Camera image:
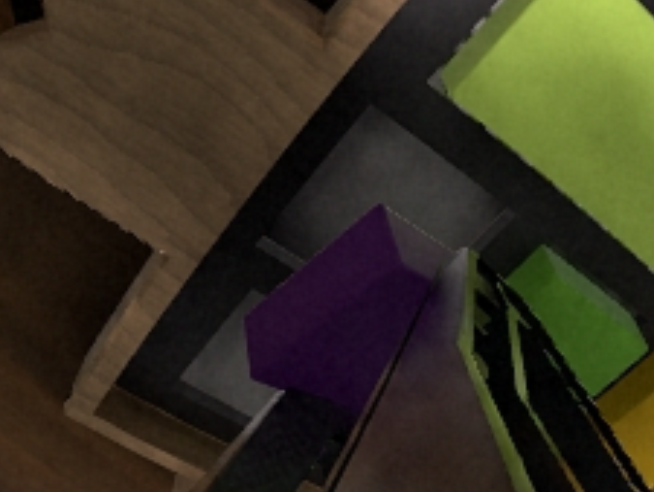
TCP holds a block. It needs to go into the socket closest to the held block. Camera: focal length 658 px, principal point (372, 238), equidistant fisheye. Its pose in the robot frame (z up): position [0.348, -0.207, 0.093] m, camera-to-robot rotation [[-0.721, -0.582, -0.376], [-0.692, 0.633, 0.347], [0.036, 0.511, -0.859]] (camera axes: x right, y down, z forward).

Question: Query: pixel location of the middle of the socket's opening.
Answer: (385, 229)
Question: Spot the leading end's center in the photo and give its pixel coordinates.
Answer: (373, 297)
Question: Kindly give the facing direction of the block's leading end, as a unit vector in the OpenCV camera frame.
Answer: [-0.21, -0.71, 0.68]
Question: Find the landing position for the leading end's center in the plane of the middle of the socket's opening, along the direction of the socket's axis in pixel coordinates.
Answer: (370, 253)
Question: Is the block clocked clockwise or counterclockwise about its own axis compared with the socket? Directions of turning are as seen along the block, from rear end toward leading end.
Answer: Clockwise
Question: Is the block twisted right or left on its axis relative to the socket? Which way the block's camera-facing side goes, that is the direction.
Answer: Right
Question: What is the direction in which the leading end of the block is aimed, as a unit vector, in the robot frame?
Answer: [0.31, -0.07, -0.95]
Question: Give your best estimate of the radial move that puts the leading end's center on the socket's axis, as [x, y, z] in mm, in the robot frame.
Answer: [1.2, -4.8, 0.0]
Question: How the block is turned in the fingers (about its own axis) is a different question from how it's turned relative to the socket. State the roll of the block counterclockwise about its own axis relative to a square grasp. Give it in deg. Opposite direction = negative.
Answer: 0
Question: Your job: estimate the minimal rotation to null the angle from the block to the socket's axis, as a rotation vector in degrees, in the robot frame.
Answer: [4, 18, 0]
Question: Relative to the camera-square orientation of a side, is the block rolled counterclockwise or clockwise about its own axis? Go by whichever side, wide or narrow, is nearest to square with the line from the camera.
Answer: Counterclockwise
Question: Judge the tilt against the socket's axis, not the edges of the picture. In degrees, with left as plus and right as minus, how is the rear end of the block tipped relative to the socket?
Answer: -9°
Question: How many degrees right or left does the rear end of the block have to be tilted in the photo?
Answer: 9° left.
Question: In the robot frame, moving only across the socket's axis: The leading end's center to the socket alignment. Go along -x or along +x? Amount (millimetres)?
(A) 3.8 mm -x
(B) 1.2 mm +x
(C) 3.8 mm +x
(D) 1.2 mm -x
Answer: B
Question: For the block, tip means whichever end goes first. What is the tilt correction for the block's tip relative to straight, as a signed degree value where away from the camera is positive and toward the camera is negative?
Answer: +16°
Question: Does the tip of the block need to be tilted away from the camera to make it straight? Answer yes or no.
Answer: yes
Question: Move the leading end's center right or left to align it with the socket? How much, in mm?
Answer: Right, 2.8 mm
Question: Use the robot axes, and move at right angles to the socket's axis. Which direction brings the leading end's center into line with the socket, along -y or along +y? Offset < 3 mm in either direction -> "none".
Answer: -y
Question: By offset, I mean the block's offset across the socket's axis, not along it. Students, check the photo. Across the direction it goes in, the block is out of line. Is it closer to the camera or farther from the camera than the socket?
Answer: Farther
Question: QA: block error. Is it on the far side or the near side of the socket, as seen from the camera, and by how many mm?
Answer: Far side, 4.1 mm
